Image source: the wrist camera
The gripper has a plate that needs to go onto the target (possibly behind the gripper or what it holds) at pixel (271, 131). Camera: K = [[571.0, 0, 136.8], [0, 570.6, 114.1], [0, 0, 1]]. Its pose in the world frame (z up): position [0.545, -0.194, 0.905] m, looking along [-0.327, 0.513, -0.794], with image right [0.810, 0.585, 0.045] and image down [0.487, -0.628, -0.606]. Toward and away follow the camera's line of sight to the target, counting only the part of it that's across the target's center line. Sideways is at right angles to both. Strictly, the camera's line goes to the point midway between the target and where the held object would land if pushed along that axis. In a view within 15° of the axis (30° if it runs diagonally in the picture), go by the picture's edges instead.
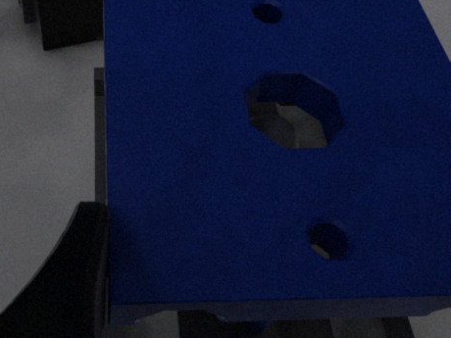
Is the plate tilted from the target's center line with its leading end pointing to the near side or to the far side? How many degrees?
0°
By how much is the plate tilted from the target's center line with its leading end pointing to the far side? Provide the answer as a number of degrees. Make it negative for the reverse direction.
0
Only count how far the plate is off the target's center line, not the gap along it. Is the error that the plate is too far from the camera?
No
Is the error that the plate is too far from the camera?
No
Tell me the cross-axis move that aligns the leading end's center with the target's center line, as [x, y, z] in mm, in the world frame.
[-3.2, 2.1, 0.0]
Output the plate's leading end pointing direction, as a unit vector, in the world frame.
[-0.01, -0.01, -1.00]
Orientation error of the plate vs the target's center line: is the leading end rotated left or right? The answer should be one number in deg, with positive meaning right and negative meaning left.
-1
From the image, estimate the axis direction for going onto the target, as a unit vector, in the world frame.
[0.00, 0.00, -1.00]
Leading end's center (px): (281, 137)
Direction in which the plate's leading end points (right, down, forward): [-0.06, 0.61, 0.79]
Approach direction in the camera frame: [-0.04, 0.61, 0.79]
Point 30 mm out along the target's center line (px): (304, 50)
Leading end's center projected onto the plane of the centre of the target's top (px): (279, 142)
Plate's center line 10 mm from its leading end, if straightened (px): (291, 113)
